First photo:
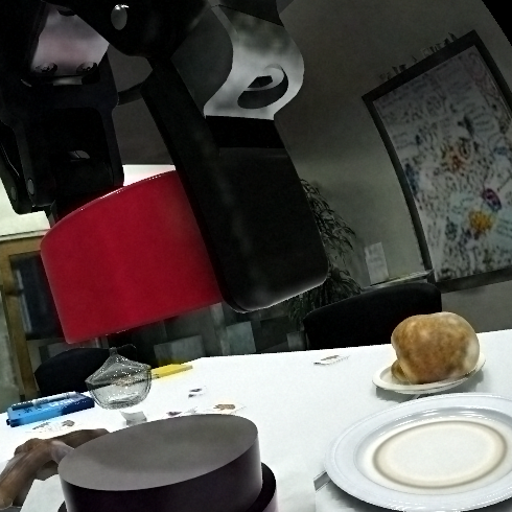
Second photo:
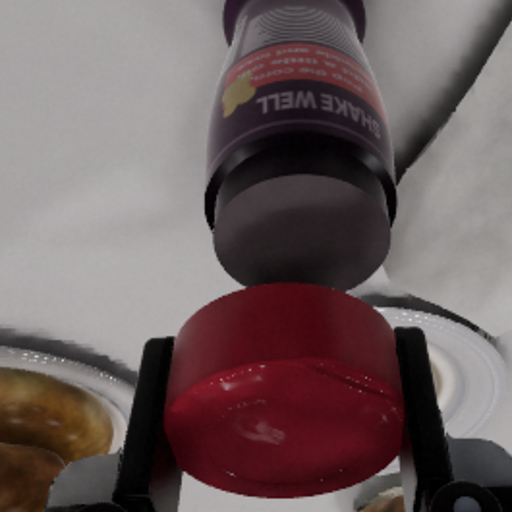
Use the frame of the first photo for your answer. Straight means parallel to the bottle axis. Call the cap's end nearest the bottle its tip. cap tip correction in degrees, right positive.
-3
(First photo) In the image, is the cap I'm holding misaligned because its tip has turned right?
Yes
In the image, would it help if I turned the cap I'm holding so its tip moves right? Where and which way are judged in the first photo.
No
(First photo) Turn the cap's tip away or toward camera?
toward
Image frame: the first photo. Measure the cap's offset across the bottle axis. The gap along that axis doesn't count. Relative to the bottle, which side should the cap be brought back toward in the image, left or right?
Left
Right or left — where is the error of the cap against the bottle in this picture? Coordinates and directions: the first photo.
Right
